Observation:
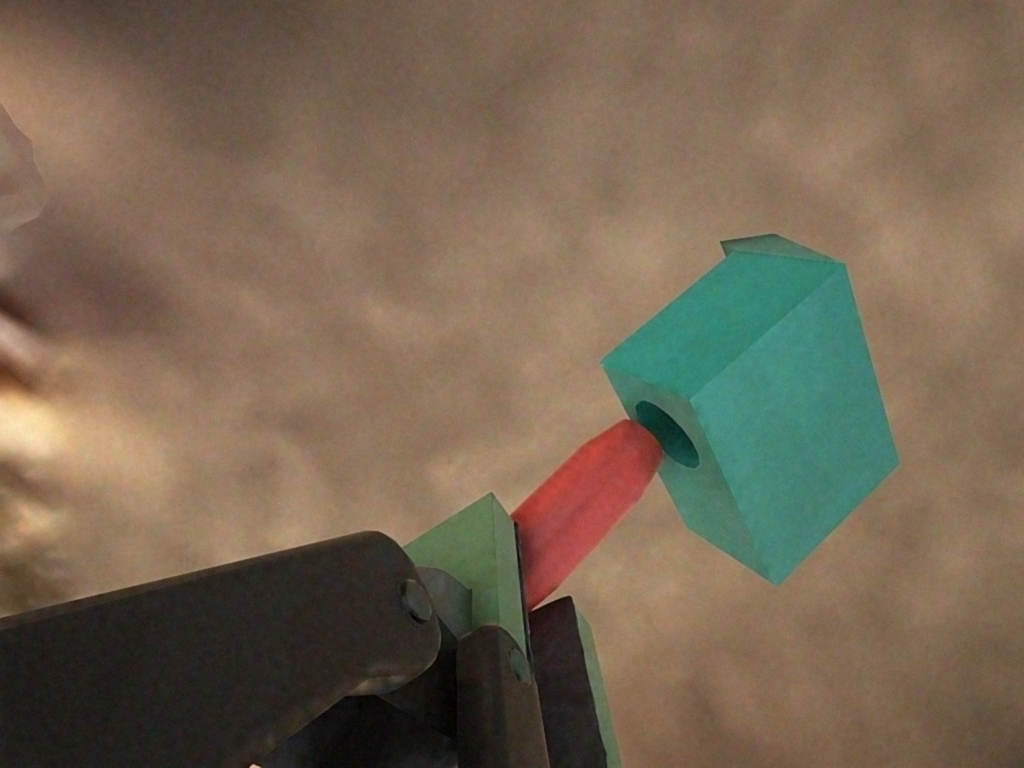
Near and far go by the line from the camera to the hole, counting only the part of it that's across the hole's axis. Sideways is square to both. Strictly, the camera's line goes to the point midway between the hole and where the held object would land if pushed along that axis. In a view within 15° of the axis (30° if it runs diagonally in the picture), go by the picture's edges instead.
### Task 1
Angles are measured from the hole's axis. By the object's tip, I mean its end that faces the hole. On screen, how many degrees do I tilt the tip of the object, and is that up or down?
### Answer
4°, down

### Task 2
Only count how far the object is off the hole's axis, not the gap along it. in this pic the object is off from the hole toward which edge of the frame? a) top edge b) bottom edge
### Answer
a

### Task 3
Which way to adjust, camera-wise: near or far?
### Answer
Near.

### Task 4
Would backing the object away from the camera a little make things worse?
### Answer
Yes

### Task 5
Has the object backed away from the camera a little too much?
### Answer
Yes

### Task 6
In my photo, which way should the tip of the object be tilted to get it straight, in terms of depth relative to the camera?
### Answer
Toward the camera

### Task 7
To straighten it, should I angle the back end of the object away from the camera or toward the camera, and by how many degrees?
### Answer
Away from the camera, 8 degrees
